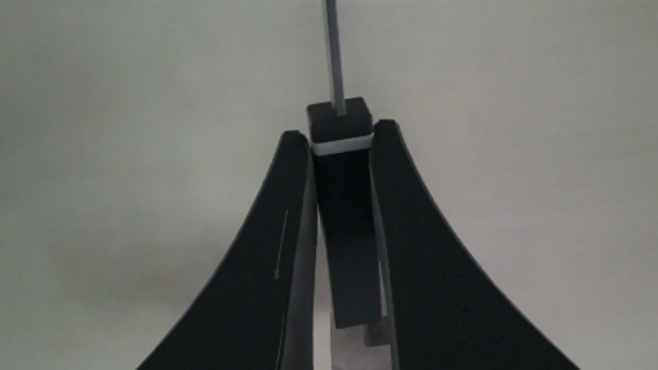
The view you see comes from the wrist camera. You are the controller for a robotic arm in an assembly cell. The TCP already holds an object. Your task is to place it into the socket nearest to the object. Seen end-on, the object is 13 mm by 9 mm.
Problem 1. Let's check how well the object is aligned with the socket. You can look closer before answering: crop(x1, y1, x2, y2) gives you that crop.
crop(270, 150, 490, 370)
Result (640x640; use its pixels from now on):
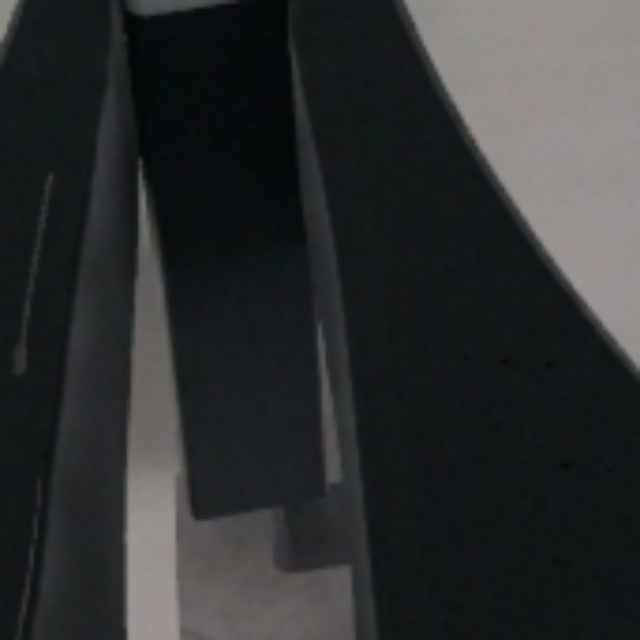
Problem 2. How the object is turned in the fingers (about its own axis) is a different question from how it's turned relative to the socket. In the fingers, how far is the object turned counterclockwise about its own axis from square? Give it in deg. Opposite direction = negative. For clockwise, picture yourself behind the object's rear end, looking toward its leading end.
11
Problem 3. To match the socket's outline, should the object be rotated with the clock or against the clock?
with
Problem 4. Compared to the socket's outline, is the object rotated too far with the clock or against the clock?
against
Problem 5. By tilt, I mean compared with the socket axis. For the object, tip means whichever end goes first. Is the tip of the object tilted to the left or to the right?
The tip is tilted to the left.
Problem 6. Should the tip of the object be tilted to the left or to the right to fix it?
The tip should be tilted to the right.
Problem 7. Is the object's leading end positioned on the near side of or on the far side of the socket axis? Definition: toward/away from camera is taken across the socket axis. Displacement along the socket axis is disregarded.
near side
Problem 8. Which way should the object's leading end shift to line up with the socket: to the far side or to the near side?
far side
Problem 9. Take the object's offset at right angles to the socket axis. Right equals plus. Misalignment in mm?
-7.6 mm
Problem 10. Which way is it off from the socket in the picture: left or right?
Left
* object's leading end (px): [252, 480]
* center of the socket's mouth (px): [343, 522]
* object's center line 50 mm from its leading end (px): [213, 39]
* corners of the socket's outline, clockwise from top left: [267, 492], [409, 470], [424, 553], [274, 575]
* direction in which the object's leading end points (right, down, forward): [0.09, 0.81, 0.58]
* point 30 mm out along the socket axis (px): [295, 302]
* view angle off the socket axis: 40 degrees
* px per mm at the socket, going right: 10.0
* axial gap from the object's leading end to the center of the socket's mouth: 0.0123 m
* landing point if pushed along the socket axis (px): [274, 564]
